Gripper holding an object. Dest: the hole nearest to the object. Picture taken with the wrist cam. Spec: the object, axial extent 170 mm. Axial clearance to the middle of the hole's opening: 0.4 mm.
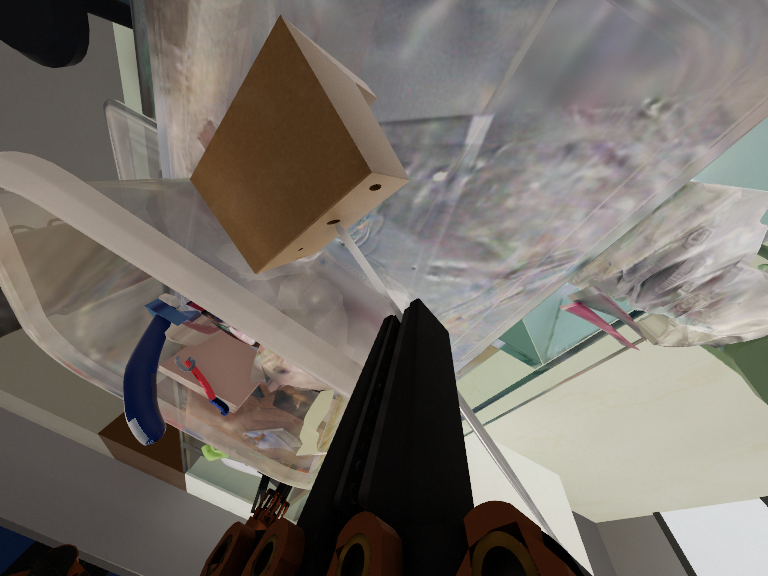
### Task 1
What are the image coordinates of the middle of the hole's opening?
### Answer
(333, 222)
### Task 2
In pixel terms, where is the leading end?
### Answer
(337, 224)
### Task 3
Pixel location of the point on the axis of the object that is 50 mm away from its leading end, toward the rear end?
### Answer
(407, 326)
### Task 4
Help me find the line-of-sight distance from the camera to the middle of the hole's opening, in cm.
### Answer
9.3 cm
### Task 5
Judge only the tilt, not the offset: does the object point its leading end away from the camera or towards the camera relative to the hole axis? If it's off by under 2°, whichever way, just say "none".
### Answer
away
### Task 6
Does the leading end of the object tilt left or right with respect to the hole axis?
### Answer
left
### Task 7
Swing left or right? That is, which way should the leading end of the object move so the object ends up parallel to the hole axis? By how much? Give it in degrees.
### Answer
right, 3°
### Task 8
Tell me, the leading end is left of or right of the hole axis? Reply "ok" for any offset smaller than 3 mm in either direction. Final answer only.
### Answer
ok
